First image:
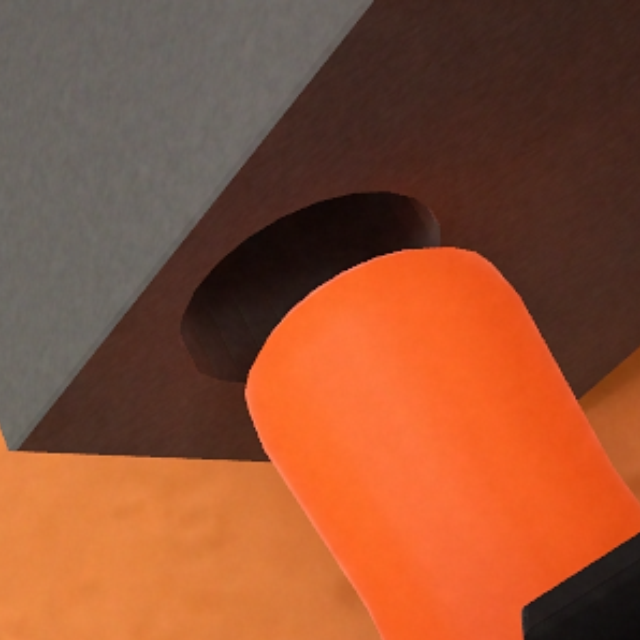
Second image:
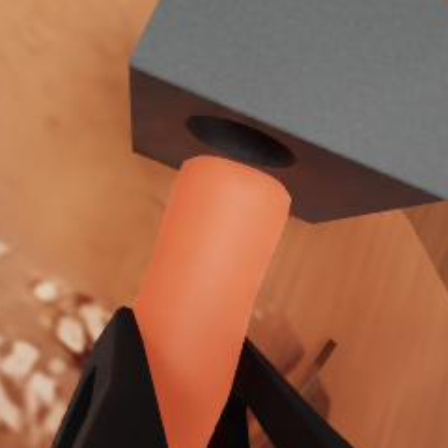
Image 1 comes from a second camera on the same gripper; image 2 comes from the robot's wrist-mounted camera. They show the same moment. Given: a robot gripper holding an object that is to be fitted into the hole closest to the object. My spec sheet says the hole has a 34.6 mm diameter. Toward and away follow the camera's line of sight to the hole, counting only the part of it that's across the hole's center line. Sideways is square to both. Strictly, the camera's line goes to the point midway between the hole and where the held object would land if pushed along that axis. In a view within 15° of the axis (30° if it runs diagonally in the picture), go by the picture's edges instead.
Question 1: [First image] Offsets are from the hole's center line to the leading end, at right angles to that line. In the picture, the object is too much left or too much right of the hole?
Too much right
